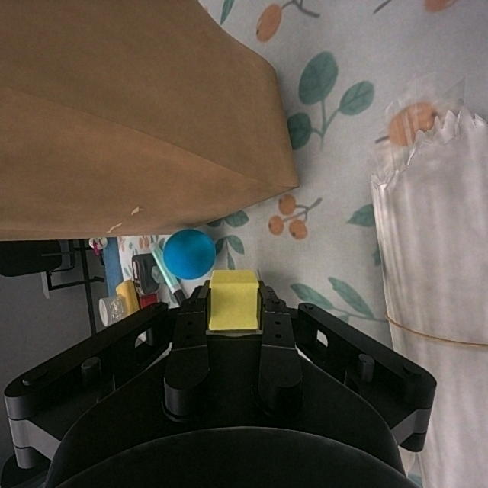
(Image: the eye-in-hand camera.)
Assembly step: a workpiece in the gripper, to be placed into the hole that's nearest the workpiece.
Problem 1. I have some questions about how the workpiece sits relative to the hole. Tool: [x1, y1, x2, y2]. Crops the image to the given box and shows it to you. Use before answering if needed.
[160, 260, 290, 390]
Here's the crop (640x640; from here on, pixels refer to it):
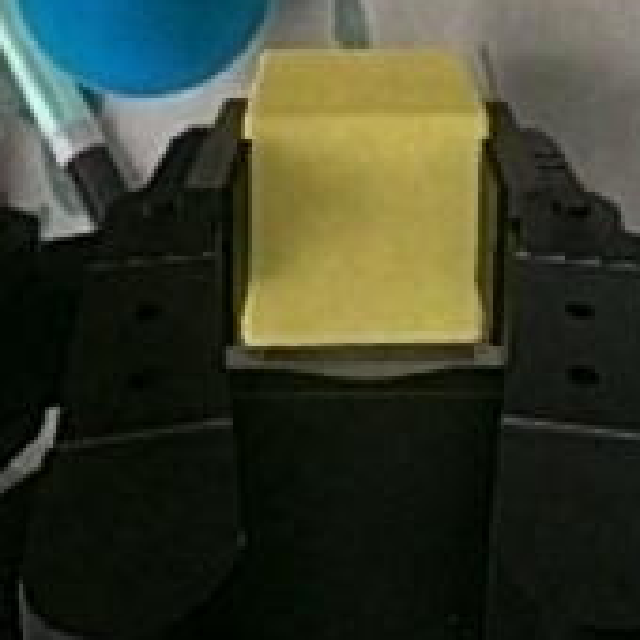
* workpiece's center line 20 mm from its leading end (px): [363, 171]
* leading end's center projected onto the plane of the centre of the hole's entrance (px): [360, 355]
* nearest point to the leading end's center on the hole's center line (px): [365, 235]
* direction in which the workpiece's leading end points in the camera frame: [-0.02, 0.99, 0.14]
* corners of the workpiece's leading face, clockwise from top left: [262, 235], [454, 232], [484, 344], [241, 351]
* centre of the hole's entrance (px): [364, 300]
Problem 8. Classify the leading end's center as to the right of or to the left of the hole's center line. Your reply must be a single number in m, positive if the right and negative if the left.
-0.0005
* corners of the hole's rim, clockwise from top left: [272, 249], [457, 249], [477, 363], [246, 363]
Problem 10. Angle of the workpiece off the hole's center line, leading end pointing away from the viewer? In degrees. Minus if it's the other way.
0
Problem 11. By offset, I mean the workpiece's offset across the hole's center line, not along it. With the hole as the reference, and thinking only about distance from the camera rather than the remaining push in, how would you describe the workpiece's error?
Closer to the camera than the target
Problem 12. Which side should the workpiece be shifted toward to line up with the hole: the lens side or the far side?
the far side
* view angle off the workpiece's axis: 60°
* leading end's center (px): [361, 284]
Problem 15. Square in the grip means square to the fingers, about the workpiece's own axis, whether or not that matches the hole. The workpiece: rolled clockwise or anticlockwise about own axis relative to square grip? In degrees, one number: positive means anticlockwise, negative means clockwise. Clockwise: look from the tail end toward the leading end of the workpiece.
2
